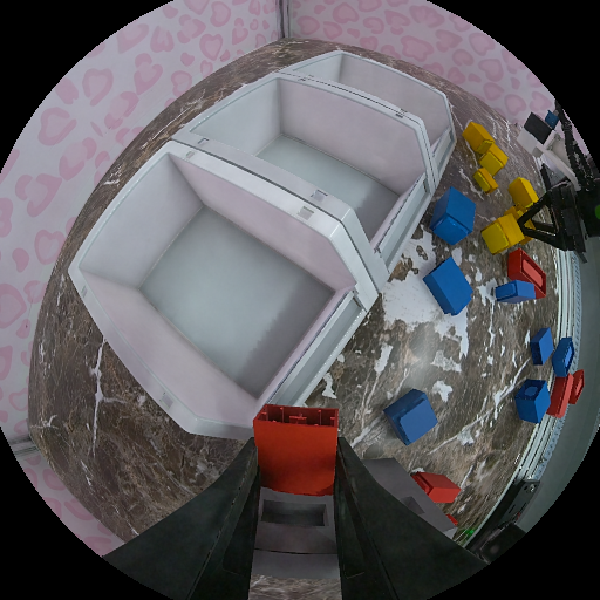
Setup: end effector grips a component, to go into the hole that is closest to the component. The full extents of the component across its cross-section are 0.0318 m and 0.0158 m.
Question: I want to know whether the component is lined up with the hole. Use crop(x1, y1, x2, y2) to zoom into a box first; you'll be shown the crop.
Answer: crop(150, 350, 380, 580)
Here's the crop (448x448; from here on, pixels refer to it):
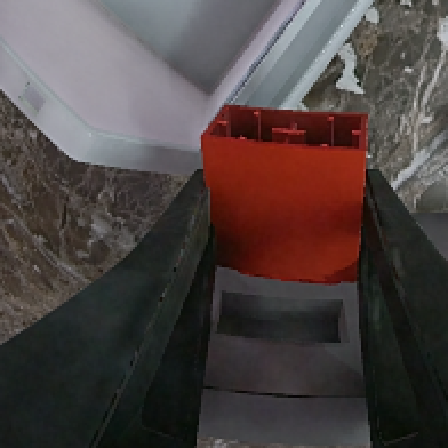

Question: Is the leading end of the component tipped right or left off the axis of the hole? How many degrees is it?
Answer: 5° right

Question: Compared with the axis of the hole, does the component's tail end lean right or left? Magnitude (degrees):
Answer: 5° left

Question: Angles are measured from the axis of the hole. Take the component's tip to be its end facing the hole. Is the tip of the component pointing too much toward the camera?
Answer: No

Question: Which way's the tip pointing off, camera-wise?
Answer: Away from the camera.

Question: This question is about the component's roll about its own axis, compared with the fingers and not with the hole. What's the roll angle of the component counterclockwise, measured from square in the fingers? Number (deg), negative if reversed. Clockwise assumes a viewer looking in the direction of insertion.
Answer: -10

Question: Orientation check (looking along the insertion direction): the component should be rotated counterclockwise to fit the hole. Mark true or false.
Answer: True

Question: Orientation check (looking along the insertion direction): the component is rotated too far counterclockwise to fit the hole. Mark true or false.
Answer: False

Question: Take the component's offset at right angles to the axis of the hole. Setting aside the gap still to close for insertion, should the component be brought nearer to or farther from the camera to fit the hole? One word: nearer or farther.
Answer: farther

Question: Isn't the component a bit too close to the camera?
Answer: Yes

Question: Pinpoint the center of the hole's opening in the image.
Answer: (281, 318)

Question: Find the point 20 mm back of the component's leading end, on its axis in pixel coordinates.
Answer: (289, 211)

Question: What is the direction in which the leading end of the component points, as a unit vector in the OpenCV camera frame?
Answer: [0.01, 1.00, 0.00]

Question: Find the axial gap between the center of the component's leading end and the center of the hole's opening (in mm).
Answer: 24.8

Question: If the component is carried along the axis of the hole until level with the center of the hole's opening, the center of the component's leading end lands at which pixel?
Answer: (282, 330)

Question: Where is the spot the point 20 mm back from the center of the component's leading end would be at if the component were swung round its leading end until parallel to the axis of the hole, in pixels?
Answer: (299, 202)
